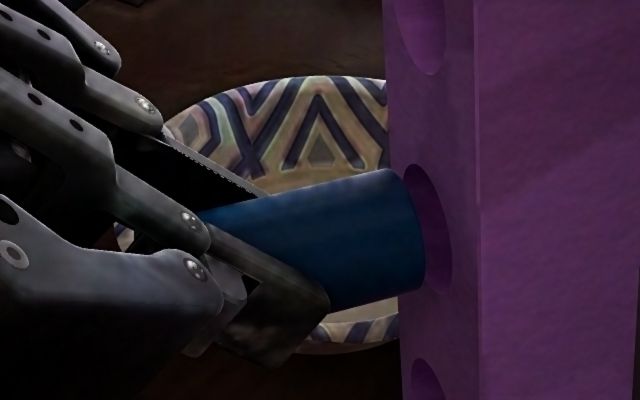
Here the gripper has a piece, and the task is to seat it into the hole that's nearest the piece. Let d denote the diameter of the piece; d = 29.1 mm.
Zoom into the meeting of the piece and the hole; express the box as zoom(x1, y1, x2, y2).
zoom(210, 10, 510, 310)
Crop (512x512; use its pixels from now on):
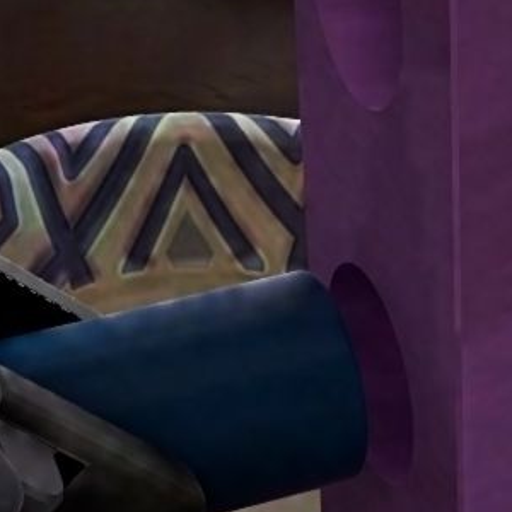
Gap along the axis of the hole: 7 mm
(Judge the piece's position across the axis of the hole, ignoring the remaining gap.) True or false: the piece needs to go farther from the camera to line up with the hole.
True
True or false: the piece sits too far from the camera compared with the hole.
False
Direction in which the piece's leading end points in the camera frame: [0.95, -0.22, 0.23]
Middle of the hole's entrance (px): (369, 374)
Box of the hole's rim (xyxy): [327, 262, 413, 484]
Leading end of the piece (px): (330, 374)
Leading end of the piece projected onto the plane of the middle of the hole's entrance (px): (377, 363)
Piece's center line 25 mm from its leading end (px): (154, 417)
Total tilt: 1°
